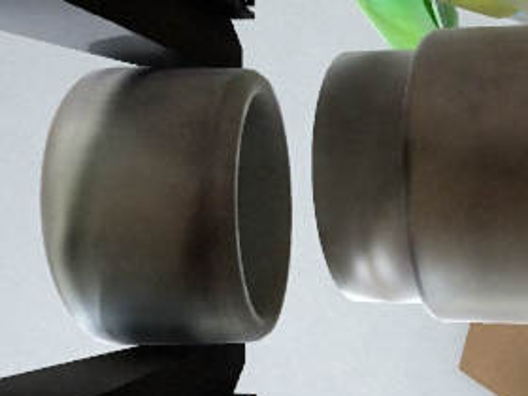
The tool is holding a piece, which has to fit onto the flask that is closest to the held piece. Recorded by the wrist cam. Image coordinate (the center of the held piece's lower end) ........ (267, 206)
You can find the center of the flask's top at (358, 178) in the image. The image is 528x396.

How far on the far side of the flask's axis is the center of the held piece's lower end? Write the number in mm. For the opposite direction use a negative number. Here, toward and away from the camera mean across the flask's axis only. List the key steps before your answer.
Leading end at (267, 206), flask at (358, 178)
Gap along the axis ≈ 23.3 mm
Pushed straight on, it lands at (364, 205)
Its miss has a component of 6.1 px further from the camera
Scale that way ≈ 1.48 px/mm
Offset = 6.1 / 1.48 = 4.1 mm
=> 4.1

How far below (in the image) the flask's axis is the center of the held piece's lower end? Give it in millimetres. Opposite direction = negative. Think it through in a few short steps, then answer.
Leading end at (267, 206), flask at (358, 178)
Gap along the axis ≈ 23.3 mm
Pushed straight on, it lands at (364, 205)
Its miss has a component of 27.3 px toward the bottom of the picture
Scale that way ≈ 4.5 px/mm
Offset = 27.3 / 4.5 = 6.1 mm
=> 6.1

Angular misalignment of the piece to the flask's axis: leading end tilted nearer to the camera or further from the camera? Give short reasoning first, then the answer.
Leading end at (267, 206)
30 mm back along its center line: (132, 206)
If it were straight, that would be at (148, 208)
The difference has a component of 18.8 px nearer to the camera
At about 2.7 px/mm, that's 18.8 / 2.7 = 7.0 mm
Its rear end leans asin(7.0 / 30) = 13° that way, so its leading end points further from the camera
=> further

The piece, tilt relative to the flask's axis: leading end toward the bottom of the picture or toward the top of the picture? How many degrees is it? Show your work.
Leading end at (267, 206)
30 mm back along its center line: (132, 206)
If it were straight, that would be at (148, 208)
The difference has a component of 2.2 px toward the top of the picture
At about 4.32 px/mm, that's 2.2 / 4.32 = 0.5 mm
Its rear end leans asin(0.5 / 30) = 1° that way, so its leading end points toward the bottom of the picture
=> 1° down

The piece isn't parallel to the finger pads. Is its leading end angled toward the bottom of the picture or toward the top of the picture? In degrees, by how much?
1° up

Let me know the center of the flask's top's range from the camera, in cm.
16.5 cm
